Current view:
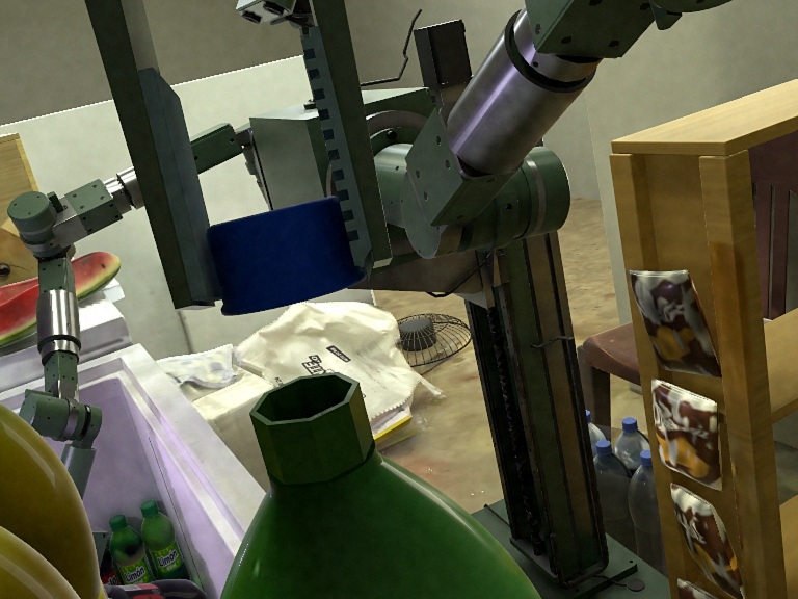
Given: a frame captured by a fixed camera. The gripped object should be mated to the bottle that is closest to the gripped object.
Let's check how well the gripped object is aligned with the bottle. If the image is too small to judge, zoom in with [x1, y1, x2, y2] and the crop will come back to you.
[160, 170, 520, 530]
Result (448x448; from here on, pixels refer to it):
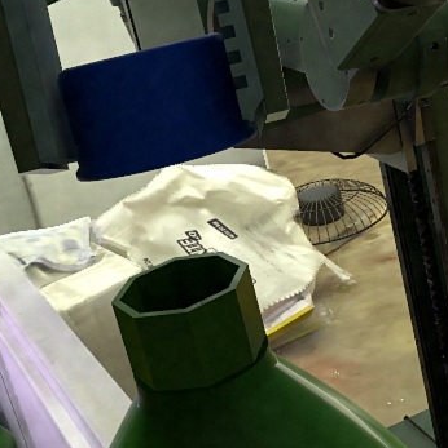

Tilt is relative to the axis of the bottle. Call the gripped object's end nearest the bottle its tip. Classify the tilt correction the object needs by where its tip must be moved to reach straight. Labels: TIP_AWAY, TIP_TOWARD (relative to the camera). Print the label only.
TIP_AWAY

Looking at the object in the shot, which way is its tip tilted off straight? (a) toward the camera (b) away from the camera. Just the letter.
a

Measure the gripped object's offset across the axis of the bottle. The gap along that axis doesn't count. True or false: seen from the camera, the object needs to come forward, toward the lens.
False

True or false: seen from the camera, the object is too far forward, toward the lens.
True

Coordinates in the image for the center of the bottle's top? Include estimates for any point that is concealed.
(180, 282)

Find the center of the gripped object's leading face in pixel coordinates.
(168, 155)

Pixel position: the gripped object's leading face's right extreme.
(257, 132)

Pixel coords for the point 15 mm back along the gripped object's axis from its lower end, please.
(145, 70)

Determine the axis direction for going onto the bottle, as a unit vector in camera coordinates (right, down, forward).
[0.21, 0.93, 0.31]

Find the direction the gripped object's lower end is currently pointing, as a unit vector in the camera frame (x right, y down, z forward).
[0.23, 0.96, 0.14]

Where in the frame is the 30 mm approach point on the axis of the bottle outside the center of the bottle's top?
(136, 127)

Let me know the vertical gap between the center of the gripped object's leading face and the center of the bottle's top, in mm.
24.3 mm

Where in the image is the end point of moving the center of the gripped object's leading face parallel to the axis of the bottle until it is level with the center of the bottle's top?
(202, 280)

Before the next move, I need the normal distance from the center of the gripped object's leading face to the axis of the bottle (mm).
4.4 mm
